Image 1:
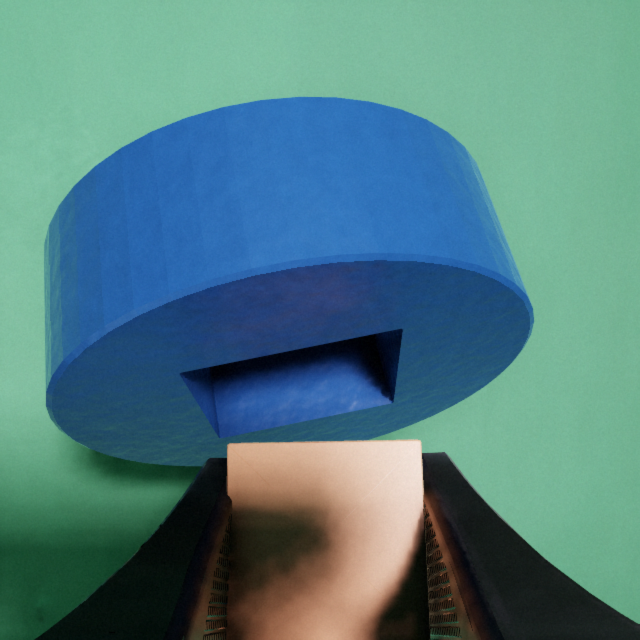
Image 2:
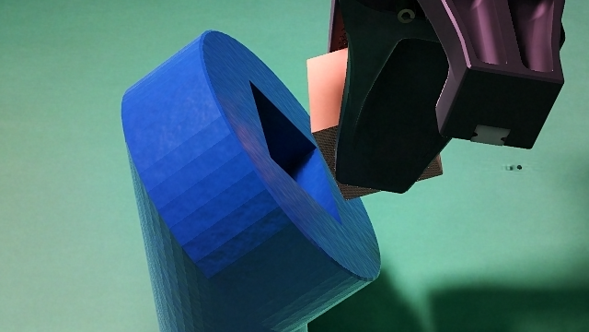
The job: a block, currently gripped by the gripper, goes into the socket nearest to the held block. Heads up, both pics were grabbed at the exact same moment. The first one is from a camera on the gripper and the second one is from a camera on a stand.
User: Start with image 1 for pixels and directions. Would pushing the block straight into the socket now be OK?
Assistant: Not yet. Swing the block's back end 10° to the right and 15° nearer to the camera, pivoting on its leading end. Shift the block 2.7 mm to the left. Then guide it straight in.
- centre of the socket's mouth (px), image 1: (300, 390)
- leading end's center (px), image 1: (326, 443)
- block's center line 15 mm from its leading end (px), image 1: (328, 531)
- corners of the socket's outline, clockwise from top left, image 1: (178, 373), (403, 328), (393, 403), (219, 438)
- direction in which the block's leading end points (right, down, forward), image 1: [-0.02, -0.98, 0.20]
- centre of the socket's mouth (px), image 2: (295, 152)
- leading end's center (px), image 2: (325, 130)
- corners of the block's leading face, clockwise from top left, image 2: (306, 59), (338, 127), (344, 201), (310, 133)
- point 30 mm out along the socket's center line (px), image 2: (380, 93)
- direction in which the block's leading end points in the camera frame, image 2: [-0.94, 0.26, 0.22]
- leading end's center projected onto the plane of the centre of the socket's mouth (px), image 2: (297, 149)
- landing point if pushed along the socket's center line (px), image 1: (315, 390)

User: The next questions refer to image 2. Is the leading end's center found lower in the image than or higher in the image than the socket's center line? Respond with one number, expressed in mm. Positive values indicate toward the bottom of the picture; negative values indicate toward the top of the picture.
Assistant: -0.3
